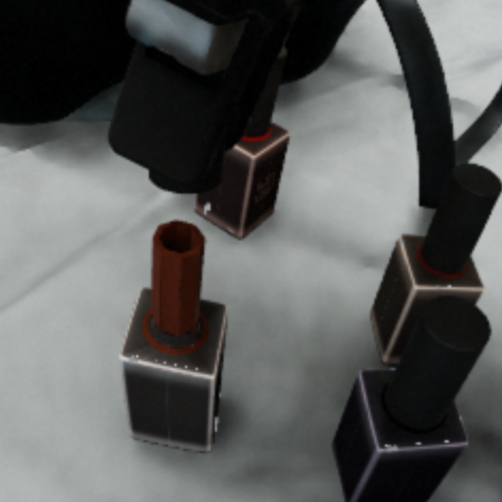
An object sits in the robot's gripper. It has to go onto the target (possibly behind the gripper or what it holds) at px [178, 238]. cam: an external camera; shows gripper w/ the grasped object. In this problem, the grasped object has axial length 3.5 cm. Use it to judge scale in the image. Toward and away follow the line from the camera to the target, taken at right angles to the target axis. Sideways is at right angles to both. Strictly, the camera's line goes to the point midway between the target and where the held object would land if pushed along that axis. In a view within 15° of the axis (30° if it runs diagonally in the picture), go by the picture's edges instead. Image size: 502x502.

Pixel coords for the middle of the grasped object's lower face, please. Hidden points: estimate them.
[186, 176]
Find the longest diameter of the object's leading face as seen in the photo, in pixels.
75 px
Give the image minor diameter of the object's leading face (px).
34 px
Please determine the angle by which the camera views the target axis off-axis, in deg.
47°
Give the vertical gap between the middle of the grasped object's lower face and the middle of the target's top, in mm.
16.1 mm
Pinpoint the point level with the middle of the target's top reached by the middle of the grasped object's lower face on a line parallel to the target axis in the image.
[181, 231]
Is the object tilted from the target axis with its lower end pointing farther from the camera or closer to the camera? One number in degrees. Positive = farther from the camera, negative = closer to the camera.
-12
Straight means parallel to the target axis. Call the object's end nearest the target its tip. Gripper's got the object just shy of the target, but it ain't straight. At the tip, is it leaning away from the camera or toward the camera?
Toward
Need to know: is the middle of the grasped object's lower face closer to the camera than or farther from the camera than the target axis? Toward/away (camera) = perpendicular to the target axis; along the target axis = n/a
farther
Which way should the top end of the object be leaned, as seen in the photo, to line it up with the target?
Right
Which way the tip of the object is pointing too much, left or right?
It points too much to the right.
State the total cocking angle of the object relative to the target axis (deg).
13°
